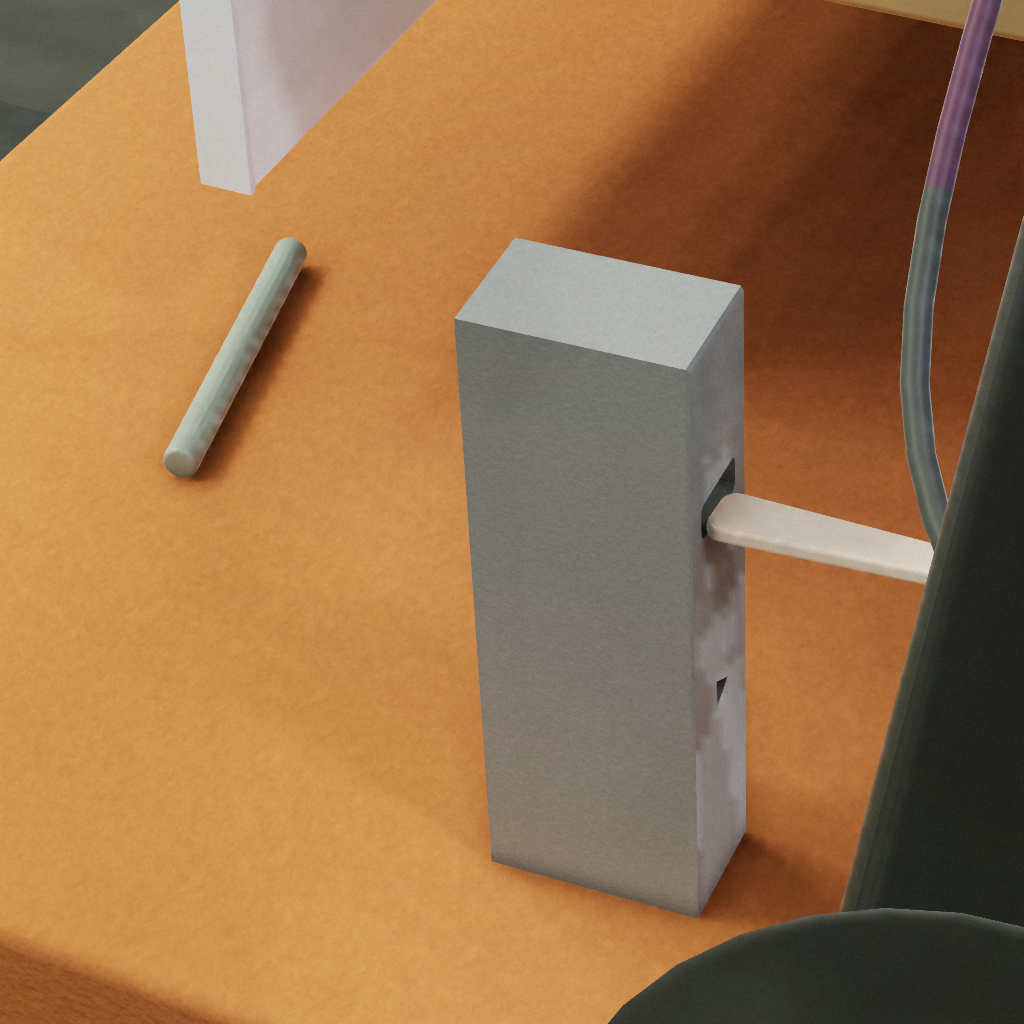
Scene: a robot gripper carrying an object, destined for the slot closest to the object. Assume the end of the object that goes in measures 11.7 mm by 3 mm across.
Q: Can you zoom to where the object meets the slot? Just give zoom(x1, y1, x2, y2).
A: zoom(670, 360, 990, 680)
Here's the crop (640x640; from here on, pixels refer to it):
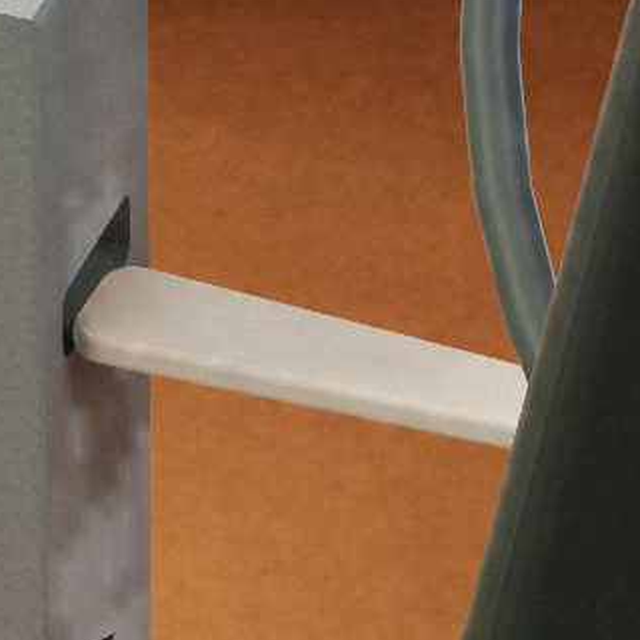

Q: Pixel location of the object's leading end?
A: (88, 307)

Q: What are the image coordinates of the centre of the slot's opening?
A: (96, 276)

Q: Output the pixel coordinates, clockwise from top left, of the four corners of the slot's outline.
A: (129, 188), (130, 255), (63, 364), (62, 297)

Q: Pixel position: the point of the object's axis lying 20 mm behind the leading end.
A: (305, 358)

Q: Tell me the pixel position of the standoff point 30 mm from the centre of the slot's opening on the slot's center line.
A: (425, 353)

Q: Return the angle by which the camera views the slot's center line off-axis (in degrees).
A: 73

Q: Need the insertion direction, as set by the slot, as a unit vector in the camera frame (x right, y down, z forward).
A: [-0.91, -0.22, 0.34]

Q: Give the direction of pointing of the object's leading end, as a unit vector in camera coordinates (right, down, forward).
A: [-0.91, -0.22, 0.36]

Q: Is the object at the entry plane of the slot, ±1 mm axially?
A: Yes

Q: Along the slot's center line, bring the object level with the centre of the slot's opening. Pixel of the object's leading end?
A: (87, 307)

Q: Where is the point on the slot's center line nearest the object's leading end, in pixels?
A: (98, 276)

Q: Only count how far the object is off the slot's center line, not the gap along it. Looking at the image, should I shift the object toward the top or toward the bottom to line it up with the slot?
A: Shift it toward the top of the image.

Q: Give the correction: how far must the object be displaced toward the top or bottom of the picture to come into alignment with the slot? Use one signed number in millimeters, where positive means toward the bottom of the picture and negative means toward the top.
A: -3 mm

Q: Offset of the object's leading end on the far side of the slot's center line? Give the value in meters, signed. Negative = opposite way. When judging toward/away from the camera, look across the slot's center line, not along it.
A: -0.001
